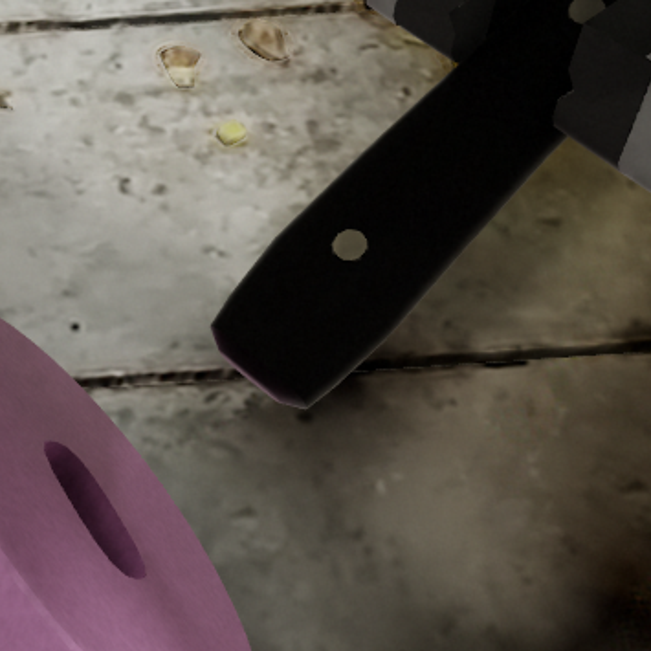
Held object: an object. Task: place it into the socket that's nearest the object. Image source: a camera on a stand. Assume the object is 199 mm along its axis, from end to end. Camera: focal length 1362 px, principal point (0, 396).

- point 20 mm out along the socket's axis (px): (219, 417)
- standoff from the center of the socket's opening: 25.1 mm
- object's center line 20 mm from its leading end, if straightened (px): (376, 274)

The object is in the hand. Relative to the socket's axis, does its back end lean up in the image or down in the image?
up

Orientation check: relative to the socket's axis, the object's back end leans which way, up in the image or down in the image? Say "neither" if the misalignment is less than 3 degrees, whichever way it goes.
up

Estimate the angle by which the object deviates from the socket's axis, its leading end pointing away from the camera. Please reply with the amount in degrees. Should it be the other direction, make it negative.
-16

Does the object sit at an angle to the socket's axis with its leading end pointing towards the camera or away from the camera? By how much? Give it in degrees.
16 degrees towards
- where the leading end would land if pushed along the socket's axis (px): (88, 488)
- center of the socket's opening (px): (95, 508)

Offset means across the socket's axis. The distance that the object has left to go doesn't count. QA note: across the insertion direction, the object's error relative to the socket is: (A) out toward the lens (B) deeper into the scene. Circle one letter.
B
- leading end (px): (243, 374)
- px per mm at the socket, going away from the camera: 2.3
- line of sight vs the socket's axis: 72 degrees
